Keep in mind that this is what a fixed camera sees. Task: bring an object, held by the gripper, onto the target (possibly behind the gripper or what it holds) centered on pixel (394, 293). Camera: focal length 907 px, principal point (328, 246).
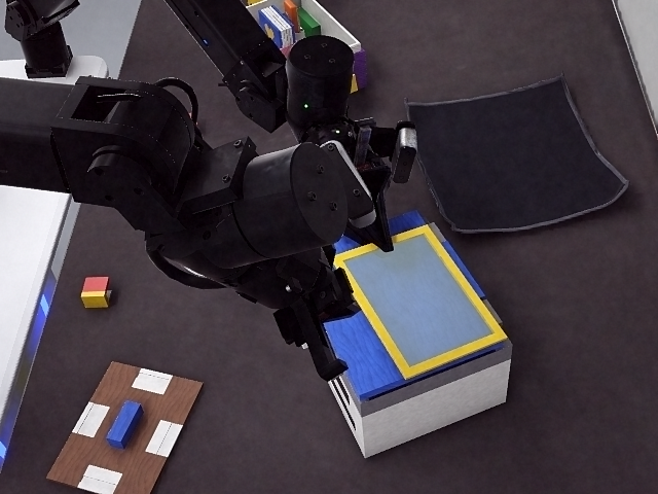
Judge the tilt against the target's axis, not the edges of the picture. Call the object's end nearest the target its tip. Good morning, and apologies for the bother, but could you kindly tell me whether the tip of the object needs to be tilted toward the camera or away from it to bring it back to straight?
Toward

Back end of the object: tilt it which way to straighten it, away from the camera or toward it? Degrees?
Away from the camera, 3.1°

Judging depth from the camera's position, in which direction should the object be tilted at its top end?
Away from the camera's position

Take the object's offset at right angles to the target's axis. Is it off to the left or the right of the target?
right

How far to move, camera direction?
20.9 mm away from the camera.

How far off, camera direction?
20.9 mm too close to the camera.

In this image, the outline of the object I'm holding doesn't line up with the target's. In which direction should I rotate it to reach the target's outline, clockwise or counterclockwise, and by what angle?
Clockwise, 5.3°.

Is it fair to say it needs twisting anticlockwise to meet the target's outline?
No

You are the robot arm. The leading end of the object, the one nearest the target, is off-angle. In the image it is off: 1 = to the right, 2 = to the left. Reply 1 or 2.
2

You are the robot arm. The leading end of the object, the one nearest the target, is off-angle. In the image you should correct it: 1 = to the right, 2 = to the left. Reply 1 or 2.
1
